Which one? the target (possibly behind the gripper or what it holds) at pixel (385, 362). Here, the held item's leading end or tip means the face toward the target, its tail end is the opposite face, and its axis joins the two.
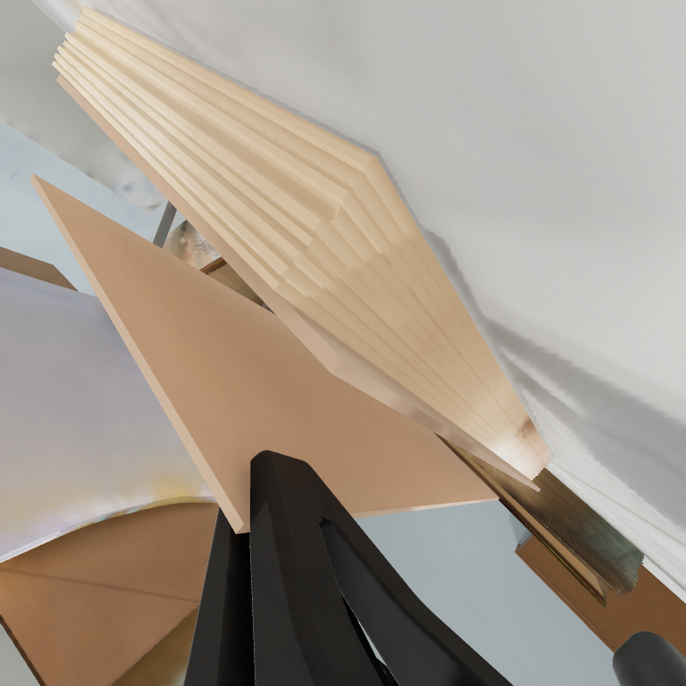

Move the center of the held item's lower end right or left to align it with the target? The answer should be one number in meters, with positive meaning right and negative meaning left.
0.0023

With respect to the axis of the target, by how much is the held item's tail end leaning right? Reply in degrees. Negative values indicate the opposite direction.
0

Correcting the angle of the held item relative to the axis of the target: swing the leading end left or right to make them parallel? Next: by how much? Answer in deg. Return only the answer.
0 deg

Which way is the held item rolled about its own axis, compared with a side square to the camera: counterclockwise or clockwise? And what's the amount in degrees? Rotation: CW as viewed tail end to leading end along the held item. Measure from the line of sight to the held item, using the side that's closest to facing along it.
Counterclockwise, 26 deg

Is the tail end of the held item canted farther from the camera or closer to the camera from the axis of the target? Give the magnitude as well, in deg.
Farther, 1 deg

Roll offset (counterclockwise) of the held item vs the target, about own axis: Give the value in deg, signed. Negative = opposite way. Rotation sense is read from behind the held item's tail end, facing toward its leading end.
-2
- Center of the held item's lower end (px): (349, 393)
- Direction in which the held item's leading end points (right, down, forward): [0.65, -0.75, -0.09]

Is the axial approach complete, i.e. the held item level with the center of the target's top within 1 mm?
No
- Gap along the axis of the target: 0.0234 m
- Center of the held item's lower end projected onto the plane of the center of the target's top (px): (382, 357)
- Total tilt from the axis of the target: 2 deg
